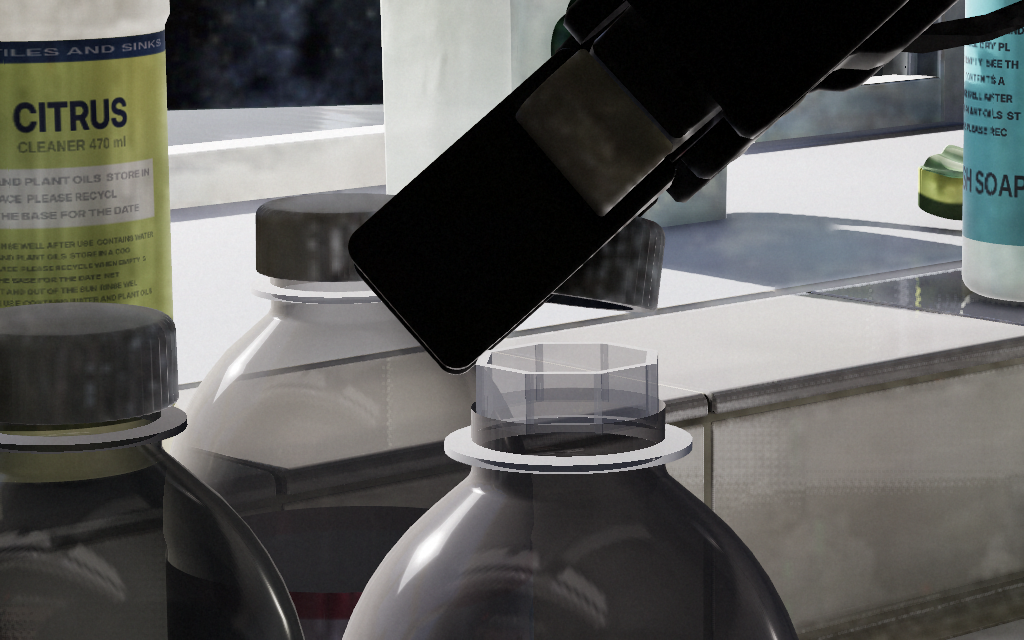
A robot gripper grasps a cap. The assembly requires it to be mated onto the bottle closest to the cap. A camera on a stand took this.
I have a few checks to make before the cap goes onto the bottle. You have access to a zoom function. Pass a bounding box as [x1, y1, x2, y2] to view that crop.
[330, 120, 680, 470]
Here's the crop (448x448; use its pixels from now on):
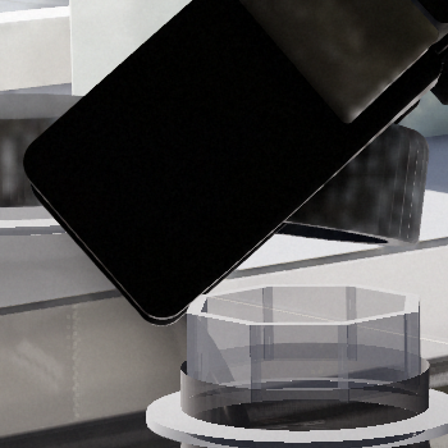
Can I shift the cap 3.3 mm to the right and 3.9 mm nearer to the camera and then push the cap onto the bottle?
Not yet. Tilt the cap's upper end 8° to the left and 12° nearer to the camera, pivoting on its lower end. Then make that move, and push it straight on.
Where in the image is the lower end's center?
(270, 226)
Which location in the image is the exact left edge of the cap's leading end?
(123, 207)
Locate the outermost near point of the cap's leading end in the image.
(274, 219)
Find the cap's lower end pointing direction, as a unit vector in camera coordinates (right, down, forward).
[-0.13, 0.99, -0.04]
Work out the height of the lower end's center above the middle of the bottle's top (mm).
7.1
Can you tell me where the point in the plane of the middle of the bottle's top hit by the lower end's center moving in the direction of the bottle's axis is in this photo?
(271, 296)
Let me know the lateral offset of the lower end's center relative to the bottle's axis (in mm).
5.1
